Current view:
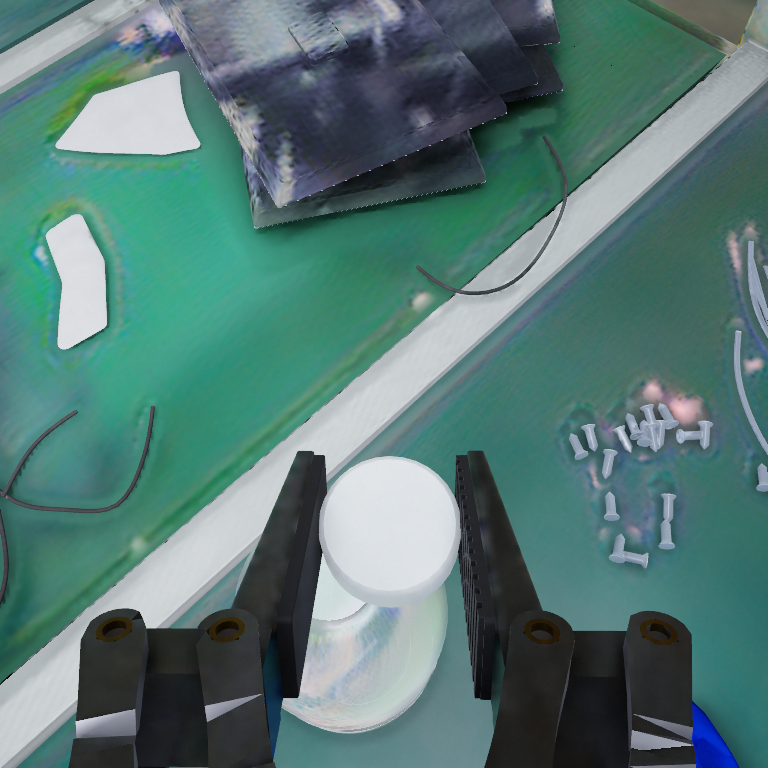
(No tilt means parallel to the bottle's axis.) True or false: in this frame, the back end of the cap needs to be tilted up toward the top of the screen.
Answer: True
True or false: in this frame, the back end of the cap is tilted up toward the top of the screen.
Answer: False
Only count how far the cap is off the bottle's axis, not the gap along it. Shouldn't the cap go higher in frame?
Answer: Yes
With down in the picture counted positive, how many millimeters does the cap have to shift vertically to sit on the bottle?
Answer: -1.0 mm
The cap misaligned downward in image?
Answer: Yes
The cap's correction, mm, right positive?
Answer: -21.0 mm
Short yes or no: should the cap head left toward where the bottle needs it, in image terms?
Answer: Yes
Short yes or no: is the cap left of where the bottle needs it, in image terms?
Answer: No
